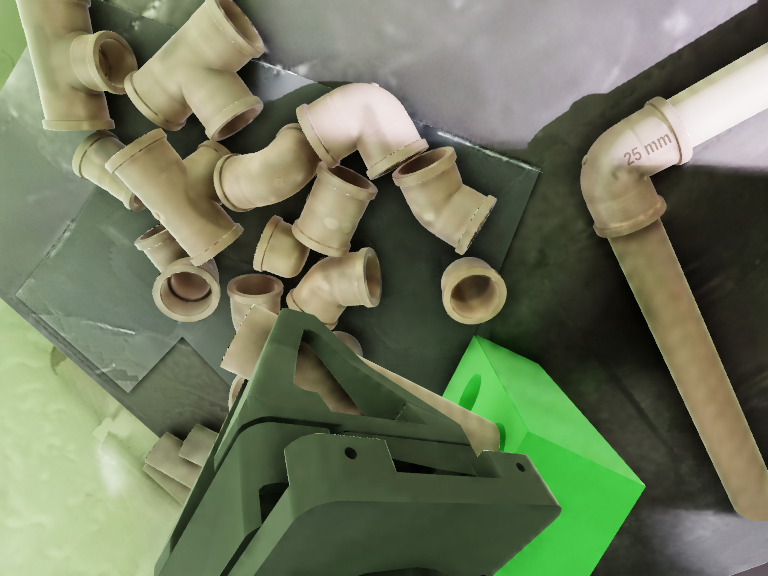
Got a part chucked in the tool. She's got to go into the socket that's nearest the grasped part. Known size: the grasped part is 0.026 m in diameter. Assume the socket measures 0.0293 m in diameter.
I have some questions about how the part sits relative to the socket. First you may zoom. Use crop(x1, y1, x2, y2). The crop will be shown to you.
crop(260, 260, 560, 560)
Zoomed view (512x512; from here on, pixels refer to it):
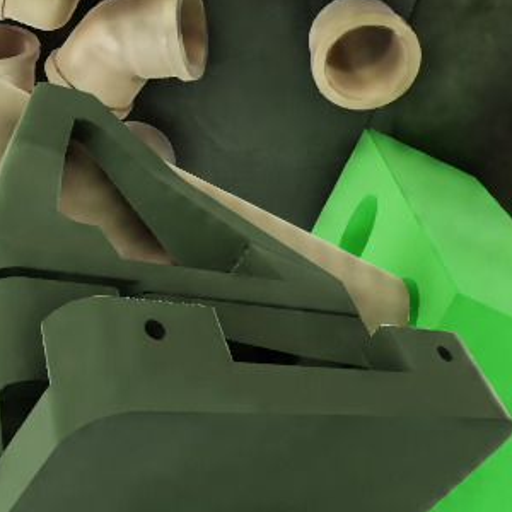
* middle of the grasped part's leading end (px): [377, 328]
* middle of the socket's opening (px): [388, 335]
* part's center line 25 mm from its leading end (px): [289, 285]
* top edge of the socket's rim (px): [409, 277]
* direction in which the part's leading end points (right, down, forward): [0.87, 0.46, 0.17]
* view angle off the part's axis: 61.3°
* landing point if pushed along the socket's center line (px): [386, 332]
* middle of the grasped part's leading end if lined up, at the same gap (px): [378, 331]

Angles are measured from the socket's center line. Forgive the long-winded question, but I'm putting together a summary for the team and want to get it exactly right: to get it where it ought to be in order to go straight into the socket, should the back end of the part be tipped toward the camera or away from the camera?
Away
